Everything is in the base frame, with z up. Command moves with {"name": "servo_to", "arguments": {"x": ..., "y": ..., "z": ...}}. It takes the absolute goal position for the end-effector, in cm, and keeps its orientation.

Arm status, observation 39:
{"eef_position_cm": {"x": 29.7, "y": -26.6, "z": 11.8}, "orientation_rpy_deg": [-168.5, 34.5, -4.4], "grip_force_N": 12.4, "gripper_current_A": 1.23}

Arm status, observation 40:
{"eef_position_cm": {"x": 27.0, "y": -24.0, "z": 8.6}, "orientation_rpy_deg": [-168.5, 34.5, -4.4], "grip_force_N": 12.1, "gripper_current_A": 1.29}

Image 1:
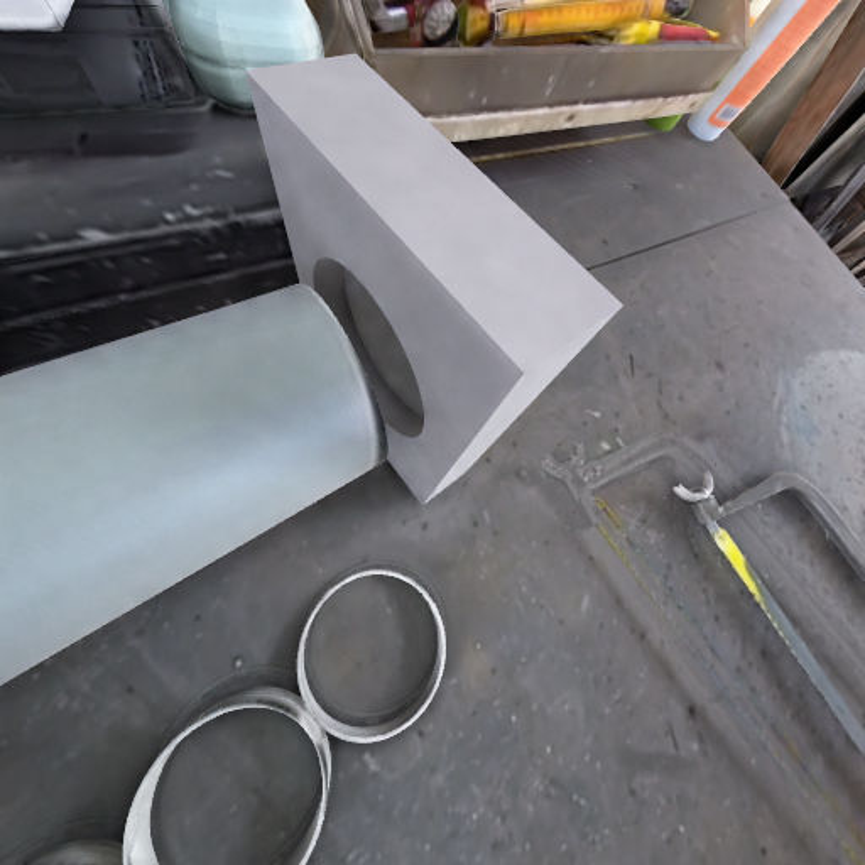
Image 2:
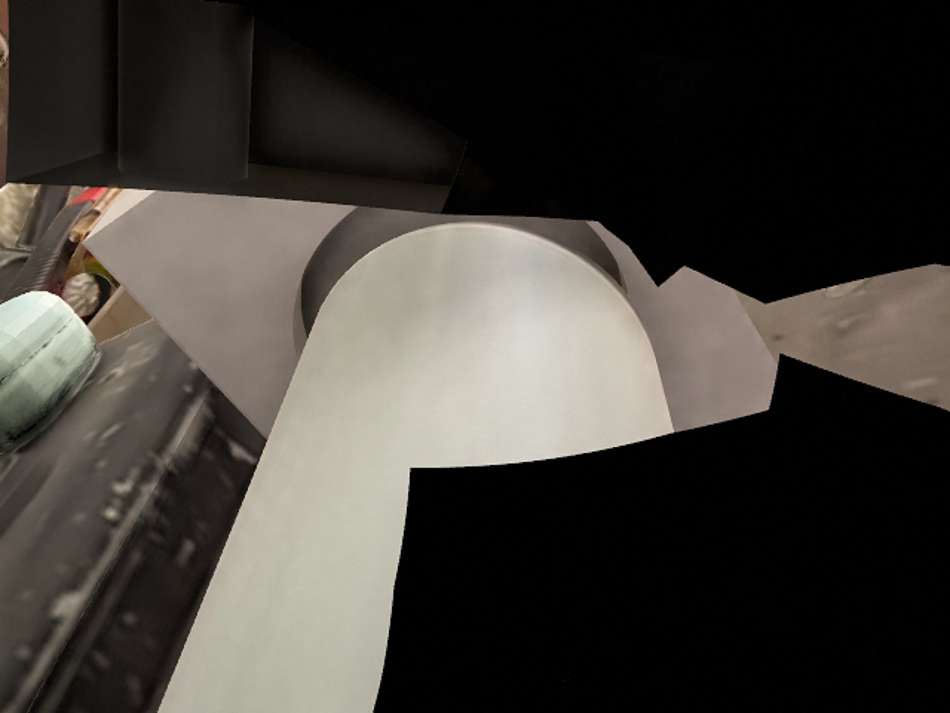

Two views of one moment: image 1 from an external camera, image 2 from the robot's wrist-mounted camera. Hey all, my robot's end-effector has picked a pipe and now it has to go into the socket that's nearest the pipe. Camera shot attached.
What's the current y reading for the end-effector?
-24.0

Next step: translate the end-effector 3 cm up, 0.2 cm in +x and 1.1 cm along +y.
{"name": "servo_to", "arguments": {"x": 27.2, "y": -22.9, "z": 11.6}}

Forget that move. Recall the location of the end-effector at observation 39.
{"x": 29.7, "y": -26.6, "z": 11.8}
